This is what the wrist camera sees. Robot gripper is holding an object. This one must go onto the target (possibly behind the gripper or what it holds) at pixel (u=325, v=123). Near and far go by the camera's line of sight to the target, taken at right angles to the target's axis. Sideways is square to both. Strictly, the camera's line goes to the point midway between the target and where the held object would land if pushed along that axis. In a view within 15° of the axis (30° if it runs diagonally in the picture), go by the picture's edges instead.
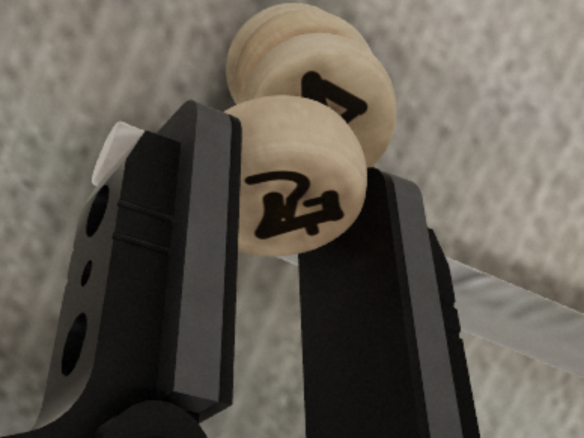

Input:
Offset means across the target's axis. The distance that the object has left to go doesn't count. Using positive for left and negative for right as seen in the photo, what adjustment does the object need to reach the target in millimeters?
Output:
-8.7 mm
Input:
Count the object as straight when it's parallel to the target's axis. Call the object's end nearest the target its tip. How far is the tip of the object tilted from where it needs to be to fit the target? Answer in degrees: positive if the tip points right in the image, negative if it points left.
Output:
+11°
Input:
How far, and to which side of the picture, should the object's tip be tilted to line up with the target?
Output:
11° to the left
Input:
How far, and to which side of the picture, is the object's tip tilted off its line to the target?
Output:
11° to the right
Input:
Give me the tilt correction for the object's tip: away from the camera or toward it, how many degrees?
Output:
Away from the camera, 21°
